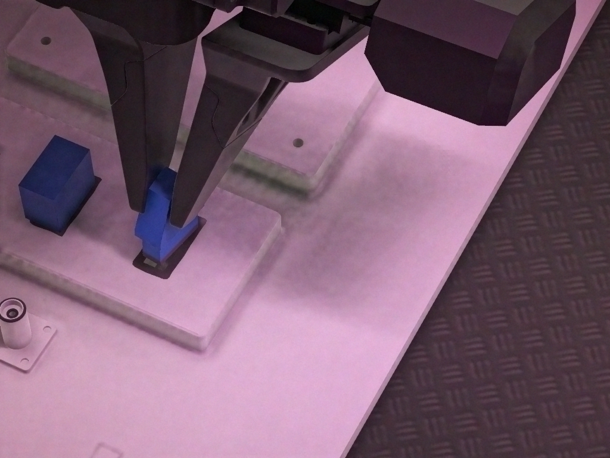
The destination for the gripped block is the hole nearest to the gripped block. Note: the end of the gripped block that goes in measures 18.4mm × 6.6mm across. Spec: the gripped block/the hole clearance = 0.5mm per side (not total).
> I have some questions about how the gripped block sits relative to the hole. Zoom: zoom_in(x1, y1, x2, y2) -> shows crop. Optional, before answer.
zoom_in(90, 160, 240, 310)
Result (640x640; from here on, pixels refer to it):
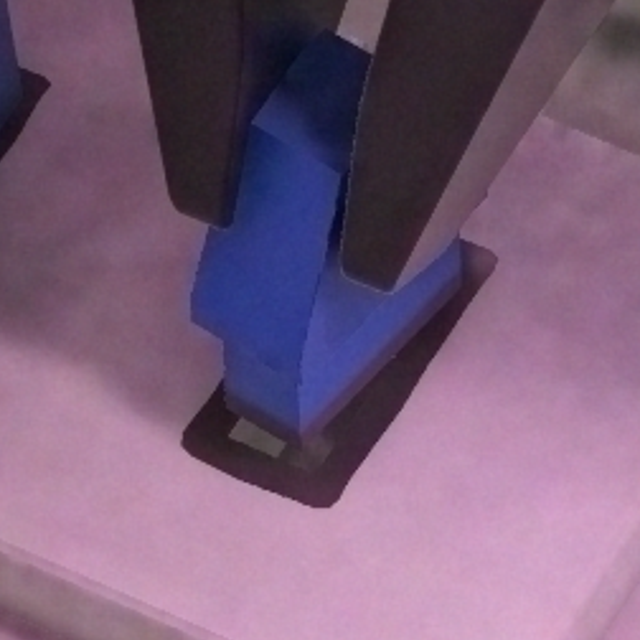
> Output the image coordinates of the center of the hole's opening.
(337, 352)
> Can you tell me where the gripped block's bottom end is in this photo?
(344, 346)
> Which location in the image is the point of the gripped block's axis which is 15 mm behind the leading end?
(338, 206)
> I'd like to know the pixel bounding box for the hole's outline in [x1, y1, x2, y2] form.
[221, 231, 452, 476]
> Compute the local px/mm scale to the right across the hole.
14.4
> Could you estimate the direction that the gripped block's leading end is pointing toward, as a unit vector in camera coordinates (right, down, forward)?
[-0.02, 0.64, 0.77]
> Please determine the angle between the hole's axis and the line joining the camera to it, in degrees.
35 degrees
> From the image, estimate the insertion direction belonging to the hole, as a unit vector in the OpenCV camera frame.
[0.01, 0.58, 0.82]
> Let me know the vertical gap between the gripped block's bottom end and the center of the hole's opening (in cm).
0.17 cm
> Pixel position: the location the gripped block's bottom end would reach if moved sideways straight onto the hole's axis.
(336, 338)
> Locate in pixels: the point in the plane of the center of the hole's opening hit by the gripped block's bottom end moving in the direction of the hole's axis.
(345, 360)
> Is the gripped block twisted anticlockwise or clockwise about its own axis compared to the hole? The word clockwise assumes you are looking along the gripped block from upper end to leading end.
clockwise
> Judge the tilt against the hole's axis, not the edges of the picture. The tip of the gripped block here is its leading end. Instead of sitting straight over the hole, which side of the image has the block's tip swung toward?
Left
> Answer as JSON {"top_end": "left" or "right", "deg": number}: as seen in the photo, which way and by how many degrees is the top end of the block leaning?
{"top_end": "right", "deg": 2}
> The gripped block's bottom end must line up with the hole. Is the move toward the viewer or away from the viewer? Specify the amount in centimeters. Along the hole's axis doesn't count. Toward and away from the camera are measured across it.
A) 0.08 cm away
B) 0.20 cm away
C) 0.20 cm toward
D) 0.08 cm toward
A
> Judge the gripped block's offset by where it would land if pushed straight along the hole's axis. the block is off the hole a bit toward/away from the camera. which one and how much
toward, 0.8 mm
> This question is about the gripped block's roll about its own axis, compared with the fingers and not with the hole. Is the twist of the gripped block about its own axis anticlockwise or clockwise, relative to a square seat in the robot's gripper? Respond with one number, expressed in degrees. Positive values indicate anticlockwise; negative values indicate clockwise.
-10
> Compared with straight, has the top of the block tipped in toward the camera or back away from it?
It has tipped 4 degrees back away from the camera.
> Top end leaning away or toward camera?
away
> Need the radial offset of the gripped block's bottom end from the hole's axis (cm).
0.09 cm
